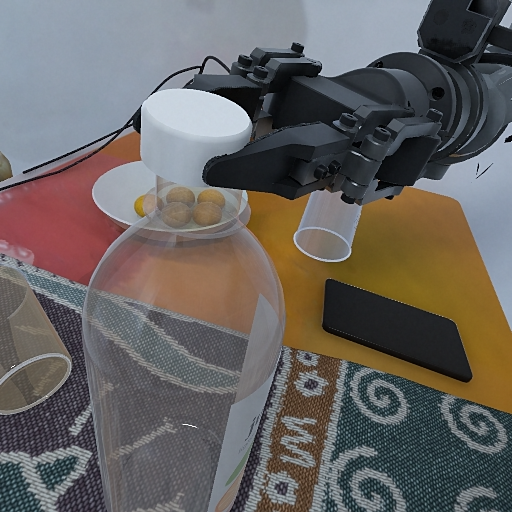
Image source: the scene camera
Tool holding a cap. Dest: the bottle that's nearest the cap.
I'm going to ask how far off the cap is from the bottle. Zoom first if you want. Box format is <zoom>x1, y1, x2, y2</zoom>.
<zoom>70, 60, 300, 290</zoom>
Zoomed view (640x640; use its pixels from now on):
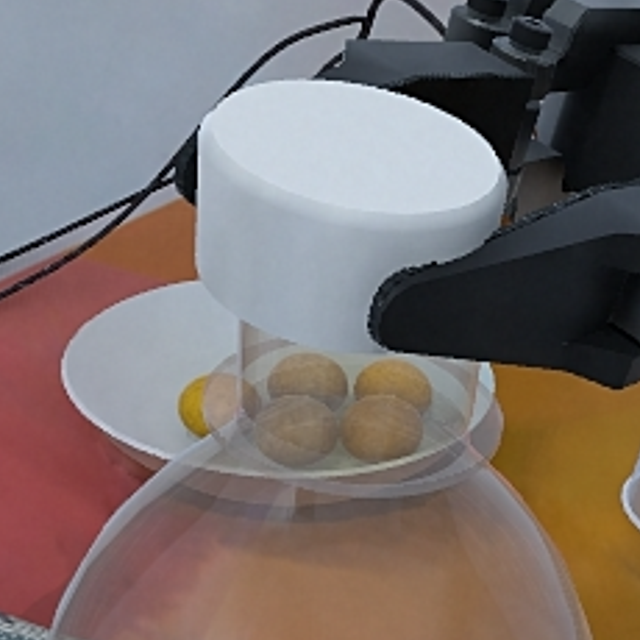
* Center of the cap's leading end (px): (343, 271)
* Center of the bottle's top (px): (357, 394)
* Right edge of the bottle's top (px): (503, 409)
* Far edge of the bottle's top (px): (361, 328)
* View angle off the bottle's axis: 61°
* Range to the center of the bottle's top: 13.9 cm
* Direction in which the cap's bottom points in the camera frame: [-0.21, 0.71, 0.67]
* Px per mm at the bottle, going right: 8.2
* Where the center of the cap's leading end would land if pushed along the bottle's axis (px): (333, 398)

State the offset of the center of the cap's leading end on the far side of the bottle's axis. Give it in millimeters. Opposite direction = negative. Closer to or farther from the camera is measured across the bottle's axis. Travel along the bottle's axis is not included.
-1

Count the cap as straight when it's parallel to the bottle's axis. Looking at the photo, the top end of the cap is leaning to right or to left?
right

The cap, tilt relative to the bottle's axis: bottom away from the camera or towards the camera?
Away
